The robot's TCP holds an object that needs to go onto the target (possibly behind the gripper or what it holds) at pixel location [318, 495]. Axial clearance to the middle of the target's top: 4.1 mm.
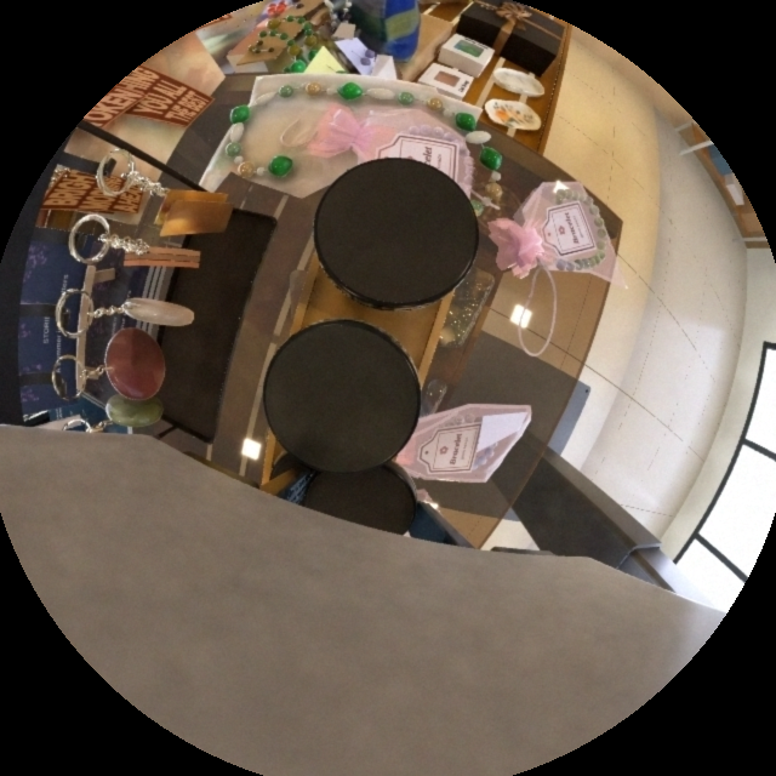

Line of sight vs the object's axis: 35°
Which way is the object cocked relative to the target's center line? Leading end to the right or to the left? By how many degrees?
Right, 4°
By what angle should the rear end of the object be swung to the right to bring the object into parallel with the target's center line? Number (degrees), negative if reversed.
+4
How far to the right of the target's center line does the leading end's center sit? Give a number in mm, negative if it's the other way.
+26.2
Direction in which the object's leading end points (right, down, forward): [0.01, -0.20, 0.98]
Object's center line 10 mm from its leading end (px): (359,509)
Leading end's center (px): (361,499)
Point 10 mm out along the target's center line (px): (315,504)
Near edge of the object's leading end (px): (371,451)
